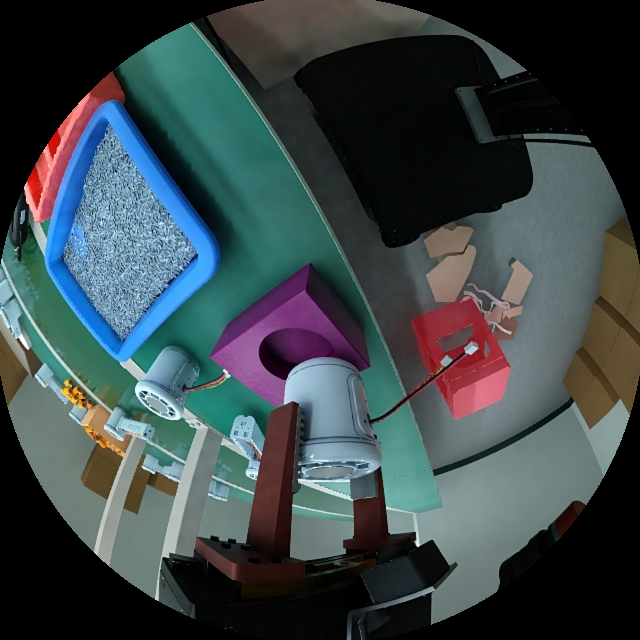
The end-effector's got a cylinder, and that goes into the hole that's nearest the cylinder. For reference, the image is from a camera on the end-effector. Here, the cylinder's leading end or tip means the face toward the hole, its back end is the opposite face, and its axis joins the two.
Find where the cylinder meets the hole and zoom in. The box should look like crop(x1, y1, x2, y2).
crop(190, 280, 440, 530)
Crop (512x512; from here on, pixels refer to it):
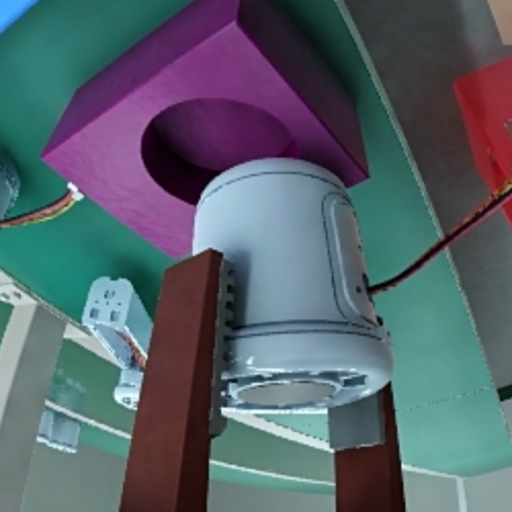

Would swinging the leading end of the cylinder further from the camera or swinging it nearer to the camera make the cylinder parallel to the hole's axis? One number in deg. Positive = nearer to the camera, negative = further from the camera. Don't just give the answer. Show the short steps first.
If it were straight, the cylinder would be seen about 51° from end-on
It's seen about 53° from end-on
Its back end leans 53 - 51 = 2° further from the camera, so its leading end points nearer to the camera
=> -2

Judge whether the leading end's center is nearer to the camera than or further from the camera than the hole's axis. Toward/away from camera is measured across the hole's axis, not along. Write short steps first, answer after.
Leading end at (273, 204), hole at (218, 160)
Gap along the axis ≈ 8.0 mm
Pushed straight in, it lands at (274, 186)
Its miss has a component of 21.4 px further from the camera
Scale that way ≈ 2.03 px/mm
Offset = 21.4 / 2.03 = 10.5 mm
=> Further
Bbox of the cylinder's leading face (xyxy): [201, 155, 345, 242]
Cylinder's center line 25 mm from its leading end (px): (278, 269)
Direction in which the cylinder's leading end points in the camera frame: [-0.04, -0.61, 0.79]
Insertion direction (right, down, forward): [0.03, -0.58, 0.82]
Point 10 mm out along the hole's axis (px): (215, 183)
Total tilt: 5°
